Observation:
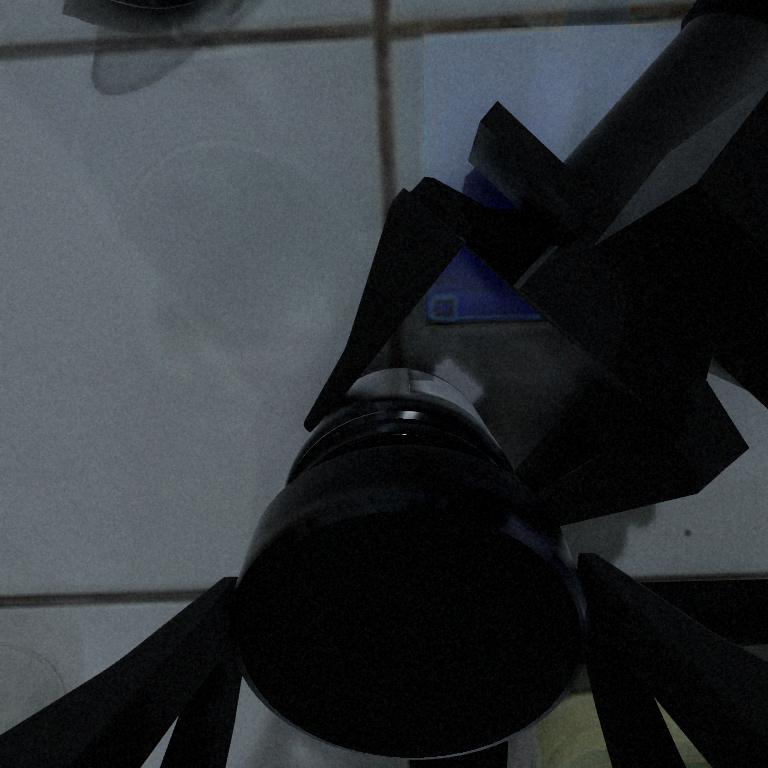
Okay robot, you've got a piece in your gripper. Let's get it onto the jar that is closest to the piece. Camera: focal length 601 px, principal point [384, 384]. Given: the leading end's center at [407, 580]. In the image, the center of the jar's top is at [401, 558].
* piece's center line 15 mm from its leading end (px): [408, 641]
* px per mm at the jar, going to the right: 4.5
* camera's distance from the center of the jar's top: 14.0 cm
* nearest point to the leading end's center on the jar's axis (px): [401, 584]
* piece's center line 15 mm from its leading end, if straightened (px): [408, 620]
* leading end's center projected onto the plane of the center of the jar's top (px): [406, 554]
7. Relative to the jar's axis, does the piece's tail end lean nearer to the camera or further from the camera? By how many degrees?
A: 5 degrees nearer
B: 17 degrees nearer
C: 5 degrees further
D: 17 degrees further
D
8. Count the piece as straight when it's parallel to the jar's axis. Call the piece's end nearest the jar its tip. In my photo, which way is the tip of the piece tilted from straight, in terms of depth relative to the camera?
Toward the camera
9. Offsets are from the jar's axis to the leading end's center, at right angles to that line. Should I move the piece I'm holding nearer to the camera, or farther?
I should move it farther.
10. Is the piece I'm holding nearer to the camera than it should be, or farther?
It's nearer than it should be.
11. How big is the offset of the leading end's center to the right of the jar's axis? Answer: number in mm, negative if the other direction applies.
1
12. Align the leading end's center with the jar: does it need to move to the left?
yes
